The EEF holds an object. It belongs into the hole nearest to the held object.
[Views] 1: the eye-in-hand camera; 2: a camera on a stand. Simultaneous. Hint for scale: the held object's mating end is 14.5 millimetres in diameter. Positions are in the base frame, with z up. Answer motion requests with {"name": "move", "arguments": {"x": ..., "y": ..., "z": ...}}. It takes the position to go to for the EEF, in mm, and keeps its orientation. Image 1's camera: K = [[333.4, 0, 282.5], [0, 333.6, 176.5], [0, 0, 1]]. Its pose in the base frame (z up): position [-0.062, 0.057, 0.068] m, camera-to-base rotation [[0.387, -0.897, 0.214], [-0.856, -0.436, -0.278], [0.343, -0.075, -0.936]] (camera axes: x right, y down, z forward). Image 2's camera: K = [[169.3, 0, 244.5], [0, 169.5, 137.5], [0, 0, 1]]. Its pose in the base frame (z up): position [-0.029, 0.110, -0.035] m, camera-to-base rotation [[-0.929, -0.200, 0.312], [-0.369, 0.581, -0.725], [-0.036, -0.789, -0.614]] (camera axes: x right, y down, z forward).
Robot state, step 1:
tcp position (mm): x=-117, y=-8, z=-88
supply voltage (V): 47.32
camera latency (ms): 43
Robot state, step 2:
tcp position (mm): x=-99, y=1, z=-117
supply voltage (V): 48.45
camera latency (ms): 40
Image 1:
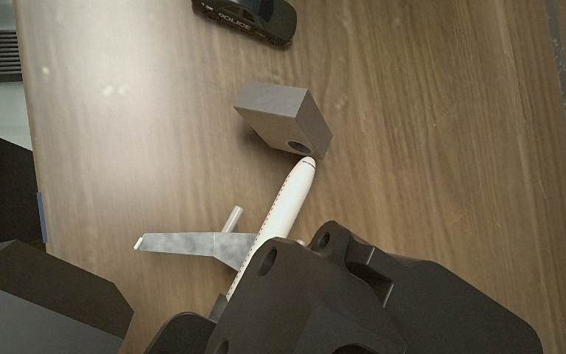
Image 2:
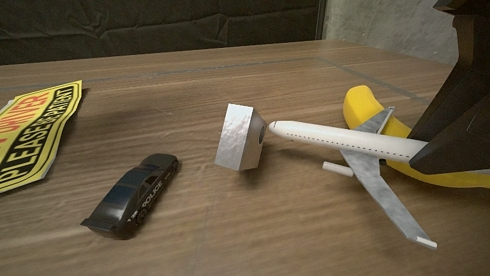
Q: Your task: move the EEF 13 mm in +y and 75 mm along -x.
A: {"name": "move", "arguments": {"x": -174, "y": 14, "z": -117}}
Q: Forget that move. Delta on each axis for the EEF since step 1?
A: x=18, y=9, z=-29
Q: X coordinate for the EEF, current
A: -99 mm
